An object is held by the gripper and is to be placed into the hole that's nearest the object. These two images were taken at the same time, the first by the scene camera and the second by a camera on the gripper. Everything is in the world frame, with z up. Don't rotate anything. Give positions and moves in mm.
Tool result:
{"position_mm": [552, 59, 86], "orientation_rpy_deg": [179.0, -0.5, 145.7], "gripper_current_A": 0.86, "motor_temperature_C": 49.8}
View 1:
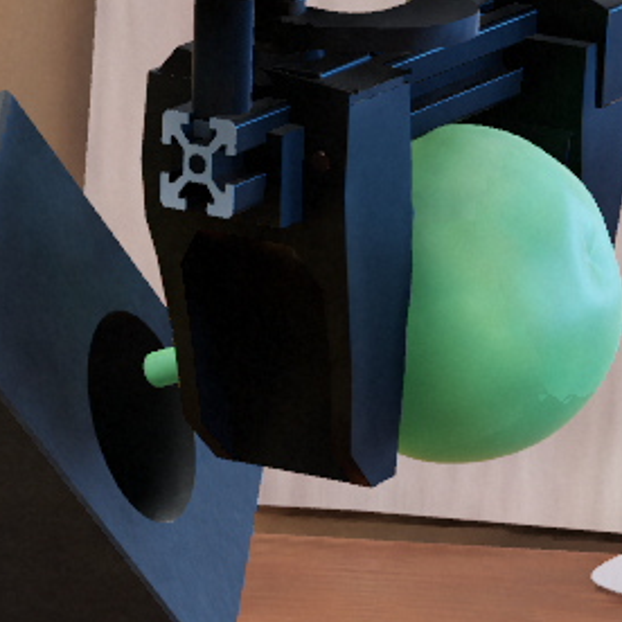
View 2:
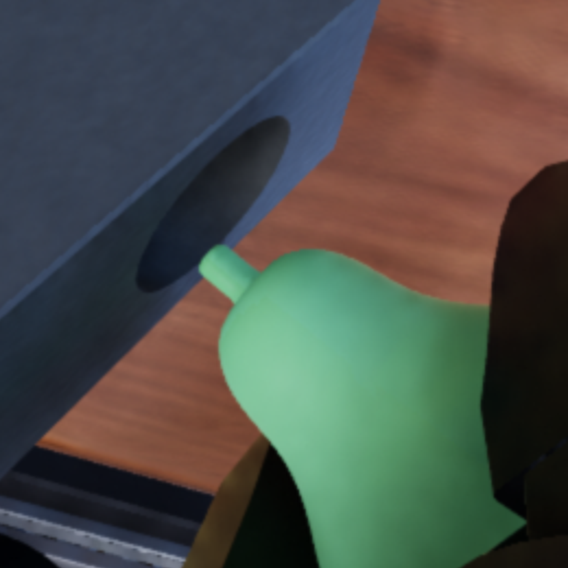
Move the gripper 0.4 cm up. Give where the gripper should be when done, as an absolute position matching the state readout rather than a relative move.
[552, 59, 90]
